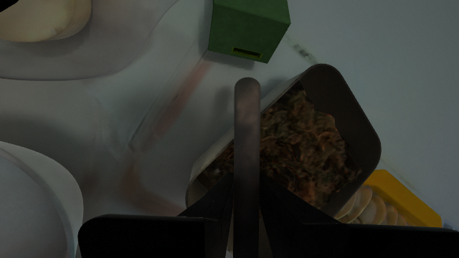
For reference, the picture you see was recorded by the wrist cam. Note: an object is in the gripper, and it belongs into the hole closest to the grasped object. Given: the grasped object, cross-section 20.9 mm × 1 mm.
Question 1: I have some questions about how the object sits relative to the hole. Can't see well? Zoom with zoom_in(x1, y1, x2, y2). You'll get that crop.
zoom_in(150, 40, 310, 200)
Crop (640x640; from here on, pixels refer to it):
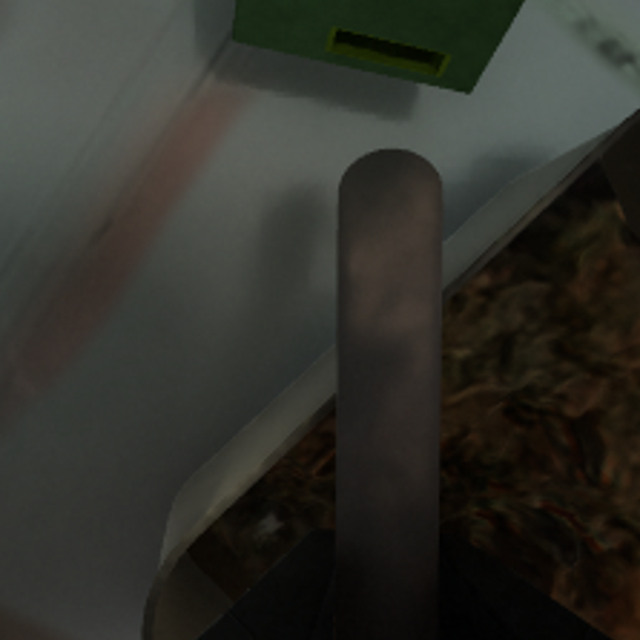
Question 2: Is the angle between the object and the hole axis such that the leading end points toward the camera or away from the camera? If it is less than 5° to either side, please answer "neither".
neither
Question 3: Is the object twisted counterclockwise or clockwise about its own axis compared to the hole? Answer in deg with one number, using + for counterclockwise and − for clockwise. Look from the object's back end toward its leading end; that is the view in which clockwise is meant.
19
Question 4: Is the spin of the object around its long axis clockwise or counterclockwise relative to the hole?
Counterclockwise
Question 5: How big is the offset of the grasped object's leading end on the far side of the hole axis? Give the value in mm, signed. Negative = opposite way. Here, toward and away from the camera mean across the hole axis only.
-2.4
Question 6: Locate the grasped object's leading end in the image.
[390, 149]
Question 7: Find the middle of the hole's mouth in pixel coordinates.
[388, 52]
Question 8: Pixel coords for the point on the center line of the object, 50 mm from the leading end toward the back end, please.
[388, 376]
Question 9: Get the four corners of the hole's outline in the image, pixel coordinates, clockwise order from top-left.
[336, 28], [446, 54], [436, 75], [330, 51]
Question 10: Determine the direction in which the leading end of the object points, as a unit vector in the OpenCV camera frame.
[0.05, -0.92, 0.38]
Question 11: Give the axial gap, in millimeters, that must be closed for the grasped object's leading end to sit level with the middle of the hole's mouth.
30.4 mm
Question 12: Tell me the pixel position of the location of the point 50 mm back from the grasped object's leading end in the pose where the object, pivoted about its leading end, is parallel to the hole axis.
[390, 373]
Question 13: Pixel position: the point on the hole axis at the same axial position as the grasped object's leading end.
[388, 157]
